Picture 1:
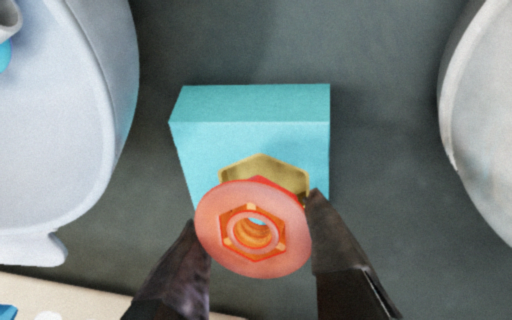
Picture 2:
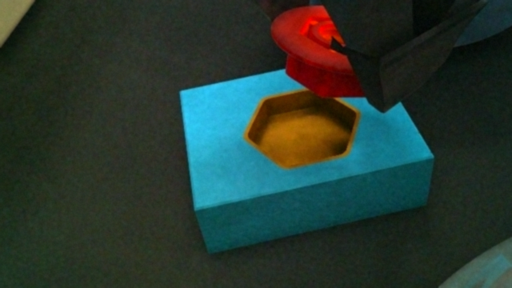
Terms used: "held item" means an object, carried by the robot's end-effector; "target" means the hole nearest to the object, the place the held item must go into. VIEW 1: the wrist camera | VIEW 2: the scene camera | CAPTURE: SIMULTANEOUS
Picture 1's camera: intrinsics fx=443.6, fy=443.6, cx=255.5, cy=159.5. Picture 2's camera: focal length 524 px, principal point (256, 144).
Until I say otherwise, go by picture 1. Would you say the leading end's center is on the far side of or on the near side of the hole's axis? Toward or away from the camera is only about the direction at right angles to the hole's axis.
near side
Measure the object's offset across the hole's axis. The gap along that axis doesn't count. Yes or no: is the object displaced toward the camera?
Yes
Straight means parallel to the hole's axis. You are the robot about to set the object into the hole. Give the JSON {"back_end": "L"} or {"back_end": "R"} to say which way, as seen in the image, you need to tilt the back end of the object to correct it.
{"back_end": "R"}
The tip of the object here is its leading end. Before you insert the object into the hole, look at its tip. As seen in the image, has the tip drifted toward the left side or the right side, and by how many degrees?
The right side, 7 degrees
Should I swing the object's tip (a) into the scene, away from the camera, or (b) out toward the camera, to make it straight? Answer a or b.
b
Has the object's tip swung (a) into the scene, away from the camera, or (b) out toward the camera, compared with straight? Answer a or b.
a
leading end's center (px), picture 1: (261, 209)
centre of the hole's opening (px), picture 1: (264, 188)
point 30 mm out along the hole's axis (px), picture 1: (254, 259)
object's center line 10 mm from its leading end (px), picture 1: (253, 229)
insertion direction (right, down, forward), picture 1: [0.12, -0.70, 0.71]
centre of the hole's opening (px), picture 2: (302, 124)
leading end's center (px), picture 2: (332, 74)
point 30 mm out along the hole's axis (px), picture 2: (295, 39)
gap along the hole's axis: 17.5 mm
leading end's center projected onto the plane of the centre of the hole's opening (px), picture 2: (333, 121)
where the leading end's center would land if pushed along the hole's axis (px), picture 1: (266, 171)
